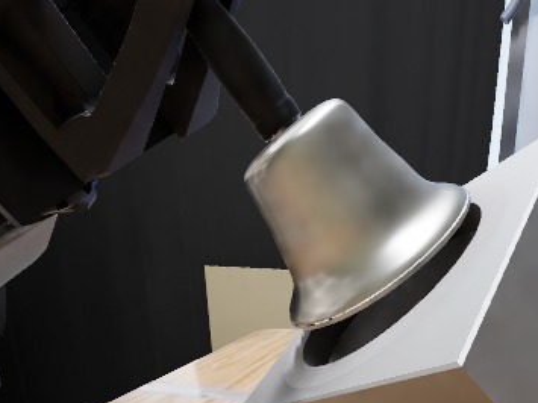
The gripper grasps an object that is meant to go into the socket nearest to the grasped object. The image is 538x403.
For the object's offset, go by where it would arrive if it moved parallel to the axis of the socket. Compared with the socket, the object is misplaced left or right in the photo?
Right
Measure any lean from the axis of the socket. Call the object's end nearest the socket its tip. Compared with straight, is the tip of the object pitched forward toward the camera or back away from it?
The tip is pitched back away from the camera.
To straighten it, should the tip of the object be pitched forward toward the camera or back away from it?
The tip should be pitched forward toward the camera.
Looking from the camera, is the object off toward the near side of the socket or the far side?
Far side
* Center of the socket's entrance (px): (384, 281)
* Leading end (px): (376, 257)
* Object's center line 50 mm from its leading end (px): (285, 131)
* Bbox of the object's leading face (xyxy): [293, 190, 472, 331]
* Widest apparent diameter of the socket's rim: 234 px
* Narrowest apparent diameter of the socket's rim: 63 px
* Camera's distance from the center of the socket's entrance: 15.8 cm
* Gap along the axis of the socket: 5.6 mm
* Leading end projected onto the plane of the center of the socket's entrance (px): (386, 269)
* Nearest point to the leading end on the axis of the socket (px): (373, 269)
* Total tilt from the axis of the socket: 6°
